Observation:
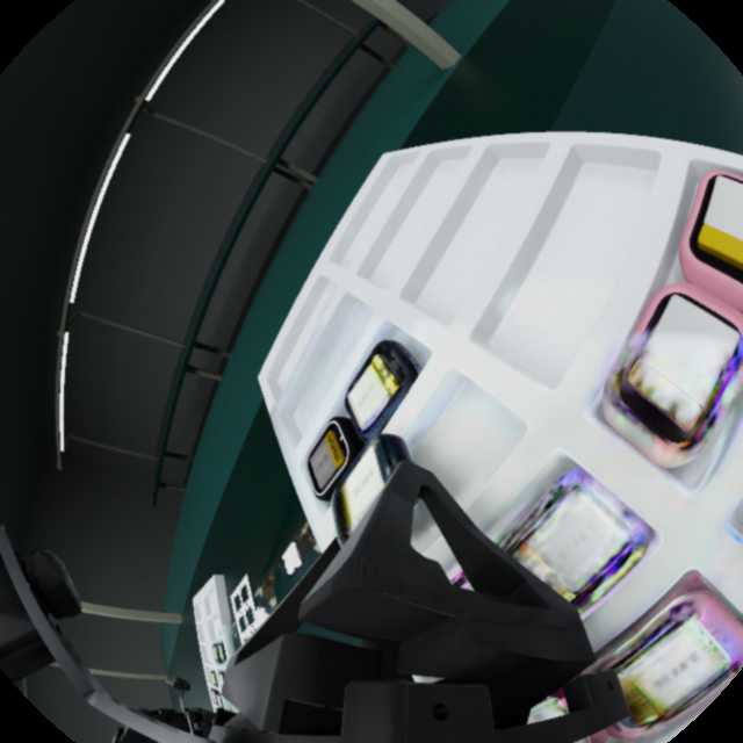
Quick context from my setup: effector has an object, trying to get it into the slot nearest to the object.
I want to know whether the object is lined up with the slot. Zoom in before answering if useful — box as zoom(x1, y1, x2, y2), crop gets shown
zoom(190, 280, 650, 740)
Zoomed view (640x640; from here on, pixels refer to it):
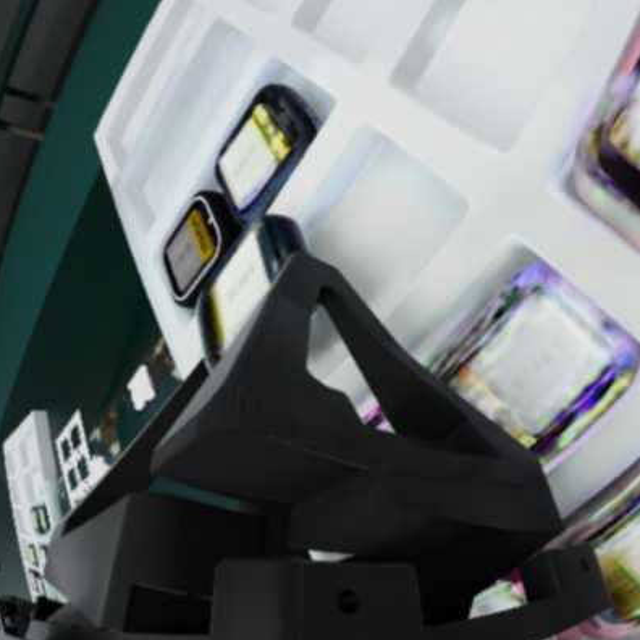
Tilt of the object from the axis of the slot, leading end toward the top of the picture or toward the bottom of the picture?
down
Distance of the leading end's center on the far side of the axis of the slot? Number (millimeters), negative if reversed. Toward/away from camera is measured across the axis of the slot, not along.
9.0
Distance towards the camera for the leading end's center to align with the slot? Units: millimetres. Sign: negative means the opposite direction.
9.0
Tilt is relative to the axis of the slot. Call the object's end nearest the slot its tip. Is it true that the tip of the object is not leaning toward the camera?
No
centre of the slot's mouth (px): (300, 305)
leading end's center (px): (268, 303)
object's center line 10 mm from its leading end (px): (241, 297)
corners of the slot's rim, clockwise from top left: (363, 111), (475, 206), (241, 456), (194, 354)
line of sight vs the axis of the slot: 44°
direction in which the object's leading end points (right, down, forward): [0.84, 0.38, 0.39]
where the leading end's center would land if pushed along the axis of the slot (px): (280, 303)
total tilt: 14°
